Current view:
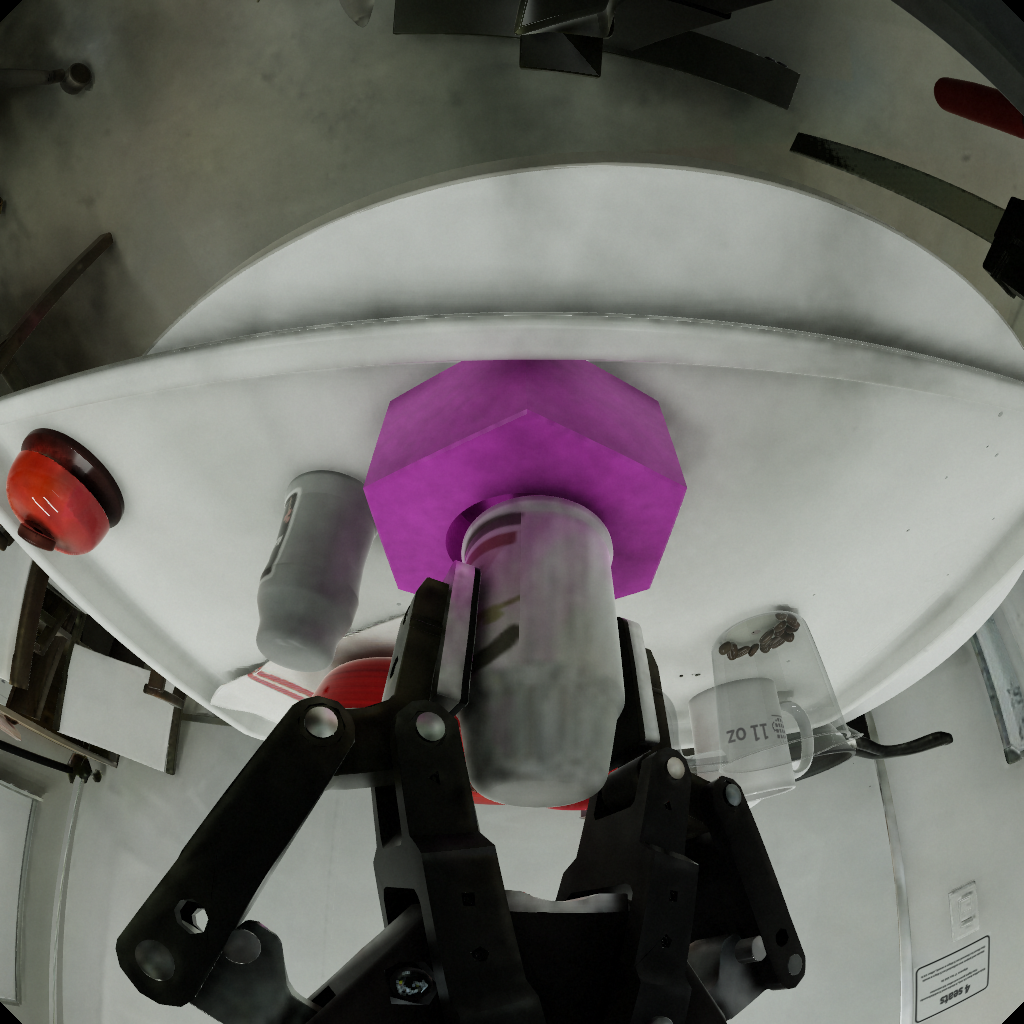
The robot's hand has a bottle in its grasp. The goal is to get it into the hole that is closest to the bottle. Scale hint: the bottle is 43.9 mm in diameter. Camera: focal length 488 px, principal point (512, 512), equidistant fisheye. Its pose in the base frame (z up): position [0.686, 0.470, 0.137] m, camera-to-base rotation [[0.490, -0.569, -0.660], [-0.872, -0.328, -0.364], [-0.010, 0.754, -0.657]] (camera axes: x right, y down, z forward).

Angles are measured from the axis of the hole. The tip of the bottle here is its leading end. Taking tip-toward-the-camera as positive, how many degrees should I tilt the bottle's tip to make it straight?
9 degrees

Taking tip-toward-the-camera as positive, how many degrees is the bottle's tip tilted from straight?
-9 degrees

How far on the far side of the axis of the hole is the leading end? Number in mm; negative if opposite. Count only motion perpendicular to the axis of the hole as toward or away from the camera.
-4

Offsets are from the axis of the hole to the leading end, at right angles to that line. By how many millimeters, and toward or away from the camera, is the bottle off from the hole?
4 mm toward the camera.

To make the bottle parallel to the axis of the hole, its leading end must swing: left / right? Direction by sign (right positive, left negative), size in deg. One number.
-1

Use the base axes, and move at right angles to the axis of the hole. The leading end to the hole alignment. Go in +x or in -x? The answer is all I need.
-x

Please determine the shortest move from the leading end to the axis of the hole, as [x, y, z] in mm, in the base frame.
[-5.7, 0.8, 0.0]

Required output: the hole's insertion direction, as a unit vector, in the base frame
[0.00, 0.00, -1.00]

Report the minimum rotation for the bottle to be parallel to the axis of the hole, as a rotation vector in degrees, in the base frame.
[5, -7, 0]
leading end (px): (537, 552)
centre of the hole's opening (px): (525, 547)
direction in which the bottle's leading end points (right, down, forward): [0.03, -0.64, 0.77]
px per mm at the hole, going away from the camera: 2.0
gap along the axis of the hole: 5 mm
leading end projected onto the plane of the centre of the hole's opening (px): (536, 538)
